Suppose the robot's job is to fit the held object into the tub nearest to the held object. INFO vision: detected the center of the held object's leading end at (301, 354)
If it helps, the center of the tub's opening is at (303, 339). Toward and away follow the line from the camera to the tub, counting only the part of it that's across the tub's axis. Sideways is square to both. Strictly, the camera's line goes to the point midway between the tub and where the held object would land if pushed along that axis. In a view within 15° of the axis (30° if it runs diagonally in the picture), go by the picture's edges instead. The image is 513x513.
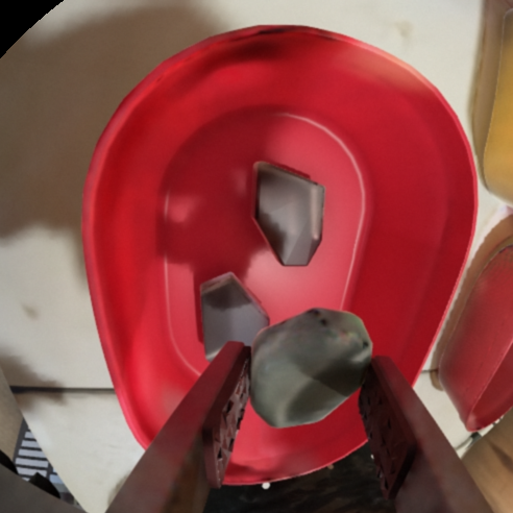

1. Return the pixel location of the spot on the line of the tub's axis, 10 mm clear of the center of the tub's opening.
(314, 356)

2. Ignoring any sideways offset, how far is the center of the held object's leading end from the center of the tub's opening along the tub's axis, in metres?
0.0067 m

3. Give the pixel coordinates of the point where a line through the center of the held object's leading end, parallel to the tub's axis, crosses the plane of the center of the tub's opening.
(295, 342)

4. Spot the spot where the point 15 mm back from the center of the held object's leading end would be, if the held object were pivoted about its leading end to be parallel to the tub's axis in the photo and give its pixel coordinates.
(318, 385)

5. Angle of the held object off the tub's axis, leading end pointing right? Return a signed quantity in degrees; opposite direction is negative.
13

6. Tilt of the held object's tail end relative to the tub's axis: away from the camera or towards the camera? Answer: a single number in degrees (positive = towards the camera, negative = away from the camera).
-7
